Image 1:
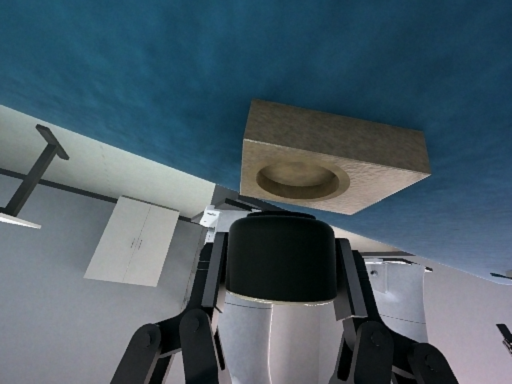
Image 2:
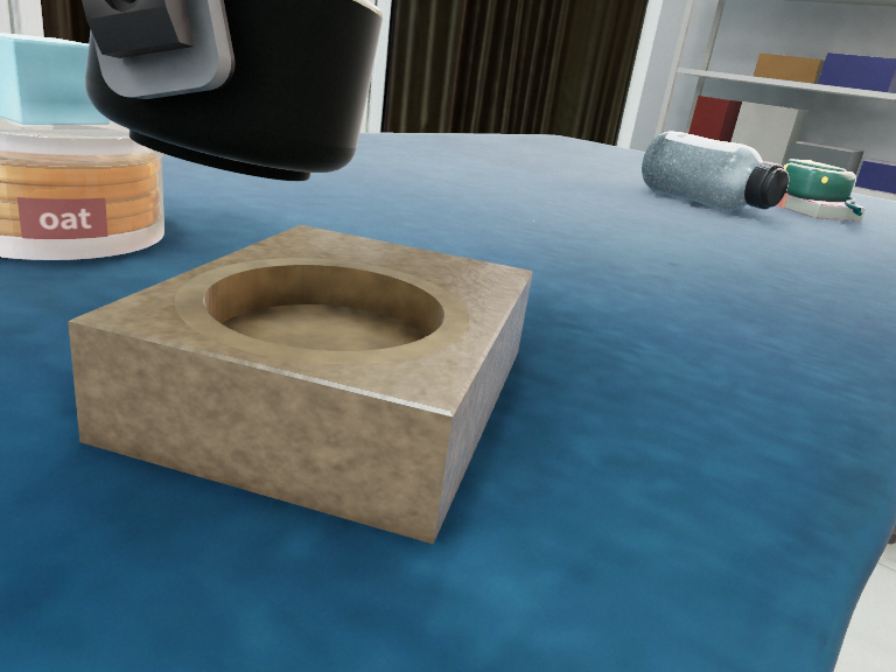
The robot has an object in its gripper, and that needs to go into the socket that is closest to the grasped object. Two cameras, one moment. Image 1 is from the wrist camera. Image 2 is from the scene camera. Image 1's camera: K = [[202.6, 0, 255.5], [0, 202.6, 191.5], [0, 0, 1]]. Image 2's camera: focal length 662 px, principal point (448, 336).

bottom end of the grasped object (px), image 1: (280, 217)
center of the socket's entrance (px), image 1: (295, 183)
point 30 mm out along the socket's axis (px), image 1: (292, 222)
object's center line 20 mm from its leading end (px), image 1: (279, 252)
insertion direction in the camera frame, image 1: [0.16, -0.91, 0.38]
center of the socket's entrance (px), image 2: (328, 301)
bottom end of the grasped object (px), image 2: (223, 157)
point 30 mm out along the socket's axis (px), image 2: (335, 187)
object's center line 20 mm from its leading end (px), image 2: (238, 68)
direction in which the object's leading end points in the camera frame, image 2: [-0.26, 0.92, 0.30]
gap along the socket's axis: 34.8 mm
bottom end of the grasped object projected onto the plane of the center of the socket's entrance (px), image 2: (223, 297)
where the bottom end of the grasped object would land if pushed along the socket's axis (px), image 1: (286, 166)
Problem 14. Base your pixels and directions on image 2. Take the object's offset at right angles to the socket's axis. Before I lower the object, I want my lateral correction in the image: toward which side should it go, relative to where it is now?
The right.
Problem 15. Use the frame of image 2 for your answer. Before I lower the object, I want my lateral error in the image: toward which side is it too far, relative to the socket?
The left.
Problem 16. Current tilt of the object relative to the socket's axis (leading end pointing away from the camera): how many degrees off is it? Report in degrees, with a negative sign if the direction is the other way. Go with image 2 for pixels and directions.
-3
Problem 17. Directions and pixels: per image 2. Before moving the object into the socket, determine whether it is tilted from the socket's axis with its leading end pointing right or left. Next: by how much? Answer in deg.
9 degrees left
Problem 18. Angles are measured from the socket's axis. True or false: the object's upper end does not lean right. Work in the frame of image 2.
false
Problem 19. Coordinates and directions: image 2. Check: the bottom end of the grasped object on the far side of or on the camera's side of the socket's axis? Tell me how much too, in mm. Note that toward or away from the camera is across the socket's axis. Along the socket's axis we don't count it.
0.8 mm to the camera's side
